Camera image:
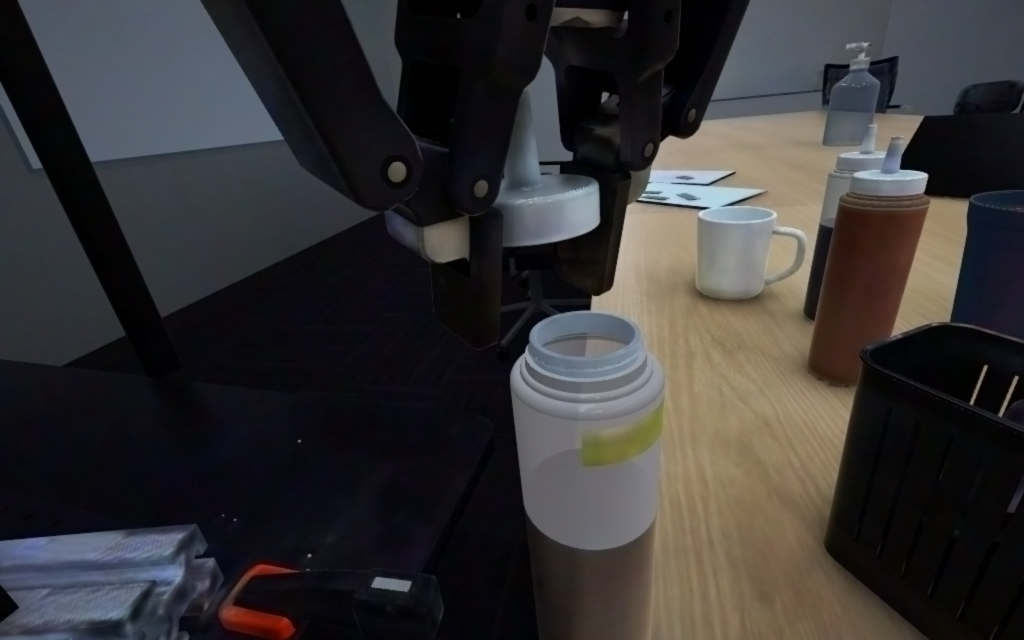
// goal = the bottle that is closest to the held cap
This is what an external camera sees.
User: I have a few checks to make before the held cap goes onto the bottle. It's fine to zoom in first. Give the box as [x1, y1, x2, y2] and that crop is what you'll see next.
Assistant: [370, 70, 720, 420]
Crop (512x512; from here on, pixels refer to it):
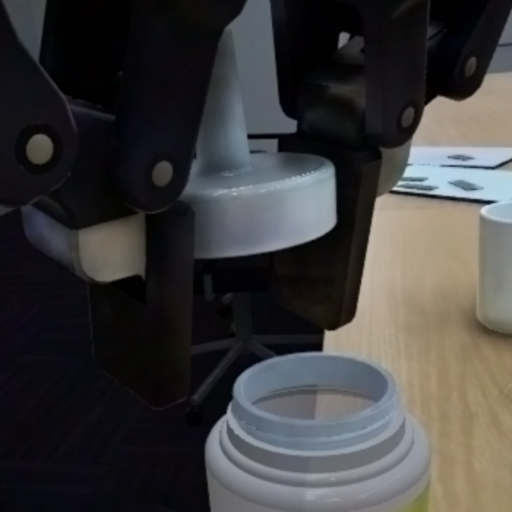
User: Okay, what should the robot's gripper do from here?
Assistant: Move the held cap 15 mm to the right and 2 mm away from the viewer. Then guide it straight on.
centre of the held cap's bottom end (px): (229, 228)
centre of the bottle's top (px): (313, 383)
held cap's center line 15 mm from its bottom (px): (222, 145)
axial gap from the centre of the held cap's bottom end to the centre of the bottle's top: 34 mm
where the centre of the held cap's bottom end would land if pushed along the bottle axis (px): (242, 390)
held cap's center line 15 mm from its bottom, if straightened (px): (222, 145)
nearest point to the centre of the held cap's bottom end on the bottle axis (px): (308, 220)
